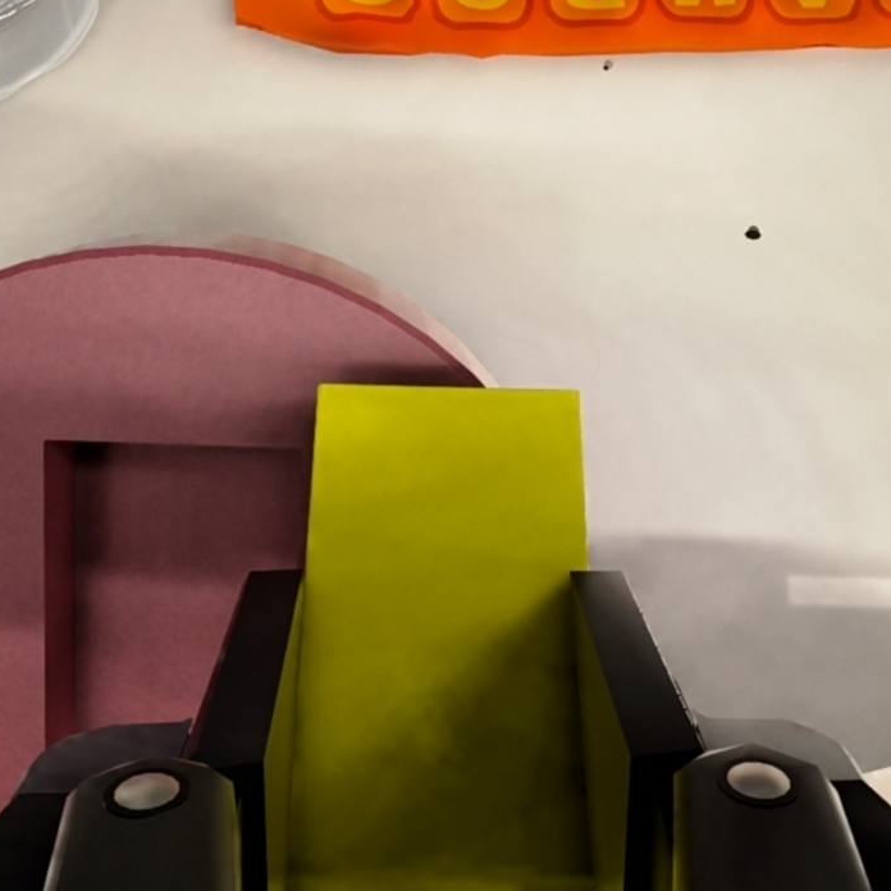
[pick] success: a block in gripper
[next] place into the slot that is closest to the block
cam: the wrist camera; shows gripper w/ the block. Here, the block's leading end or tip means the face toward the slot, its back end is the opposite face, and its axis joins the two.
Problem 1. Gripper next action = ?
Tilt the block's back end 3° to the right and 18° further from the camera, pivoting on its leading end. Shift the block 31.2 mm to the left and 15.3 mm further from the camera. Then slide it straight in.

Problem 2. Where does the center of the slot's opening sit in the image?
(169, 681)

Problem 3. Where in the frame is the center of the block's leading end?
(442, 657)

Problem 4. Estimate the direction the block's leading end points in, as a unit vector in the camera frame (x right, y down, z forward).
[-0.06, 0.11, 0.99]

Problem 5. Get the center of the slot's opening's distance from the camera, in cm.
15.5 cm

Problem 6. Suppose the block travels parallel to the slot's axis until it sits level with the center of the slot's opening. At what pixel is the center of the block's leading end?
(434, 601)
